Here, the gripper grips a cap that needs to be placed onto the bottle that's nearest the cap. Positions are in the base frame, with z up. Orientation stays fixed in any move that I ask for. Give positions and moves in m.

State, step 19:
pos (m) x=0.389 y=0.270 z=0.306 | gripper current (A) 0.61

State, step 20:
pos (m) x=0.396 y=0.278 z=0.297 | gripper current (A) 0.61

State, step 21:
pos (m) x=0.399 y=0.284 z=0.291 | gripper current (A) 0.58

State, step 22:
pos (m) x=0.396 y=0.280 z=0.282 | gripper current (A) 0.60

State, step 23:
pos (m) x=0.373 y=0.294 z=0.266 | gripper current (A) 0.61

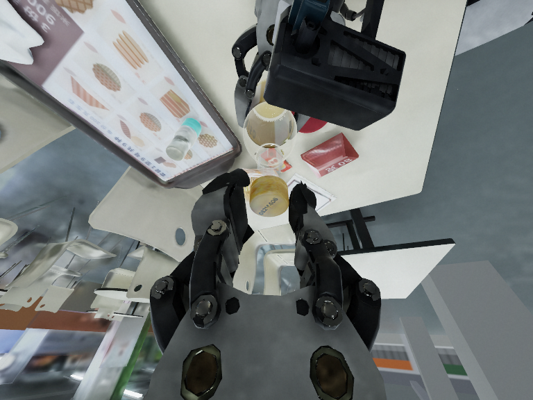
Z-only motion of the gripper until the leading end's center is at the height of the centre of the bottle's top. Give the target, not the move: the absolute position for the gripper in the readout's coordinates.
x=0.373 y=0.294 z=0.234

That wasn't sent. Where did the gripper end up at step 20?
x=0.396 y=0.278 z=0.297

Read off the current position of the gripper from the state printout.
x=0.373 y=0.294 z=0.266
